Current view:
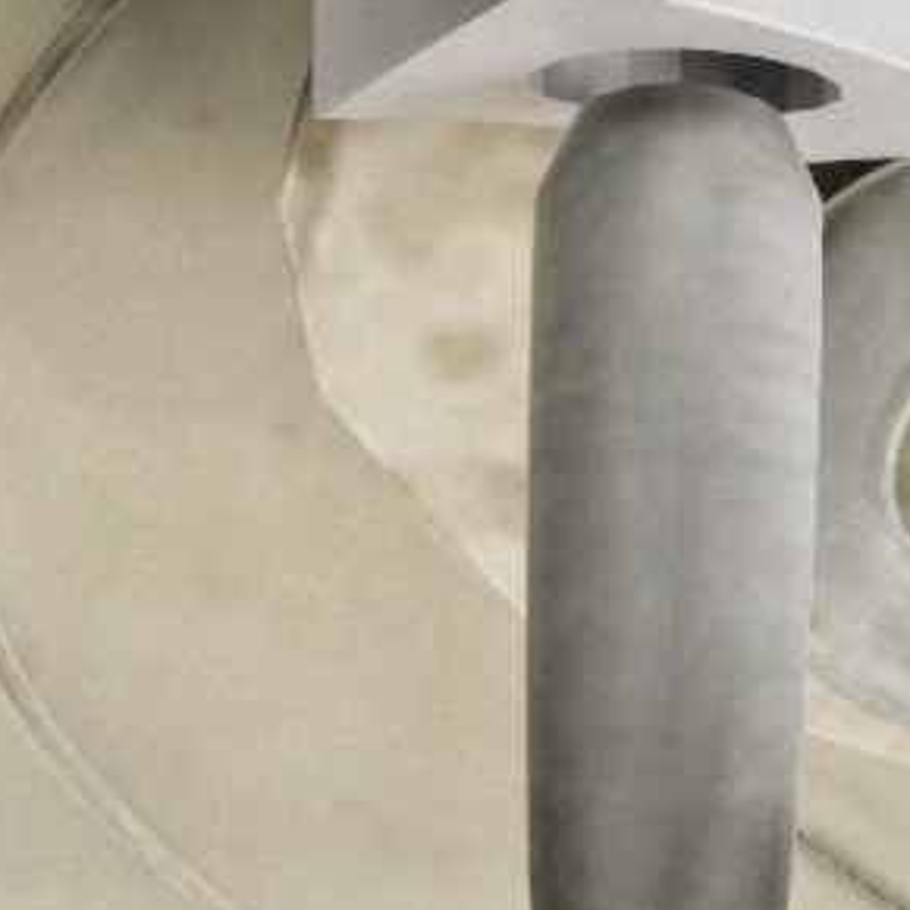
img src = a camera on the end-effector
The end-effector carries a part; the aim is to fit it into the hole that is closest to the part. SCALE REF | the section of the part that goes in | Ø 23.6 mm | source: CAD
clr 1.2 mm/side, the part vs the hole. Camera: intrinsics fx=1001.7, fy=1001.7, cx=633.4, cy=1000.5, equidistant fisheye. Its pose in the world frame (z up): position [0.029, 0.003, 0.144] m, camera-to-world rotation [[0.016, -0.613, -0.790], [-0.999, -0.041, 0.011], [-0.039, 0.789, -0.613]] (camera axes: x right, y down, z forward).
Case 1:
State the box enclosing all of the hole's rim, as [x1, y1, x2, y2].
[524, 48, 841, 114]
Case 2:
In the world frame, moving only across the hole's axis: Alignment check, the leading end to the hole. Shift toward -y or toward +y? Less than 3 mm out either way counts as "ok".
ok
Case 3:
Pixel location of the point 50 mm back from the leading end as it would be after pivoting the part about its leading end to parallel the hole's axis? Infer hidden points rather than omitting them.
(660,648)
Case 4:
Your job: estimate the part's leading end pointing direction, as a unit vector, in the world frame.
[0.89, 0.01, -0.46]
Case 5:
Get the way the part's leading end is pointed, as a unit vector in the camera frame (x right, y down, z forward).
[0.02, -0.91, -0.42]
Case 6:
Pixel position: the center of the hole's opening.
(683,85)
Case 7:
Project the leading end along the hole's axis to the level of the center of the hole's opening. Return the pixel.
(681,85)
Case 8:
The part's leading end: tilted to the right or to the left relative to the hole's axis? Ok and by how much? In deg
left, 1°
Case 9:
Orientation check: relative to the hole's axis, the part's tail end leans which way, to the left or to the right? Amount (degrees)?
right, 1°
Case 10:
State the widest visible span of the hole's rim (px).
318 px
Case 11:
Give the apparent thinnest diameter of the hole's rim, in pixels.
66 px
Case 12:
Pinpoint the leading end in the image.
(679,126)
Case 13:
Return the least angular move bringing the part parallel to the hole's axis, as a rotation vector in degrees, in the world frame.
[0, -14, -1]
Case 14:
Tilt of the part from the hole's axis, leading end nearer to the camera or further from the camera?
further
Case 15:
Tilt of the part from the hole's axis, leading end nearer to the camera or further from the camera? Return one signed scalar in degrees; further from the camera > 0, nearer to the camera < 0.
14
